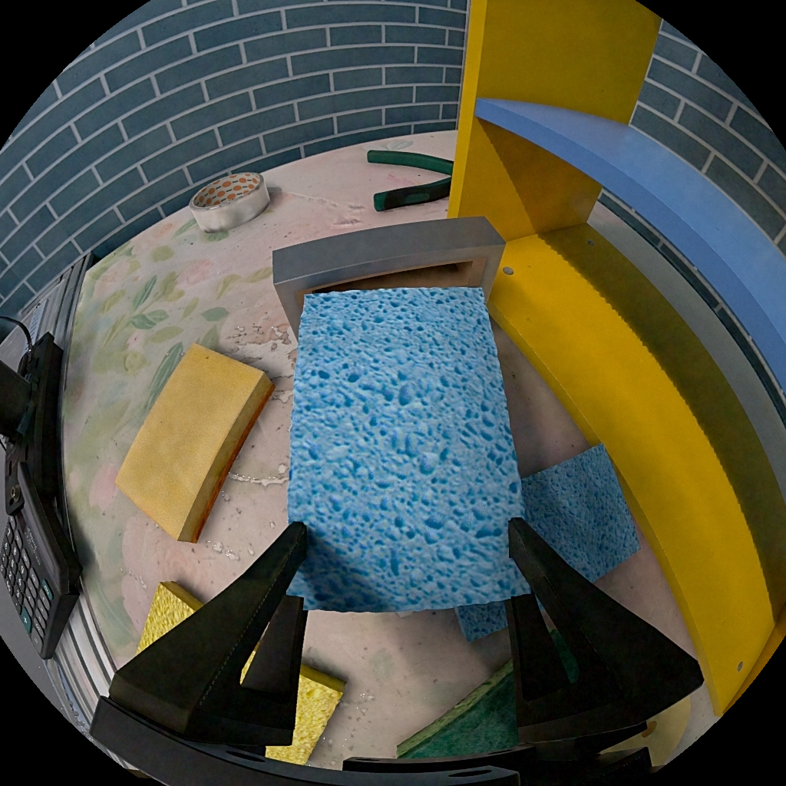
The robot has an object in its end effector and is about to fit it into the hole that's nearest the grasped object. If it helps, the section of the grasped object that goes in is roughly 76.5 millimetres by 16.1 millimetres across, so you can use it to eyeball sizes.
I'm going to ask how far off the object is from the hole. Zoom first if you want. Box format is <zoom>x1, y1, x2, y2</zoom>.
<zoom>170, 150, 660, 640</zoom>
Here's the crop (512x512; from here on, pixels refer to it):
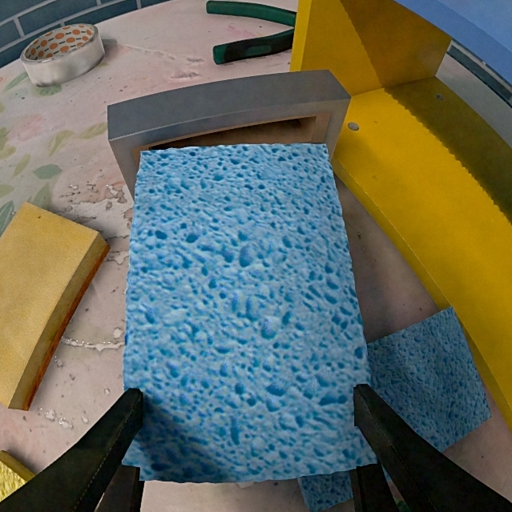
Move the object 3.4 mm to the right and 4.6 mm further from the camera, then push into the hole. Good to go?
Not yet. Swing the object's rear end 13° to the right, pivoting on its leading end. Then make that move, and push it straight in.
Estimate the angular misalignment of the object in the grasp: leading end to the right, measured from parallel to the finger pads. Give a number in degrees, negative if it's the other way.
-3
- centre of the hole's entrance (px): (236, 141)
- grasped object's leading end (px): (233, 156)
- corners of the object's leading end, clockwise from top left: (140, 150), (326, 141), (319, 165), (149, 174)
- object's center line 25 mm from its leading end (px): (236, 206)
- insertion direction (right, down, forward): [-0.27, -0.87, 0.42]
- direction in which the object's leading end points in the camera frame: [-0.04, -0.91, 0.41]
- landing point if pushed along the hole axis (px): (226, 137)
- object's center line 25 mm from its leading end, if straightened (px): (251, 202)
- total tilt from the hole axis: 13°
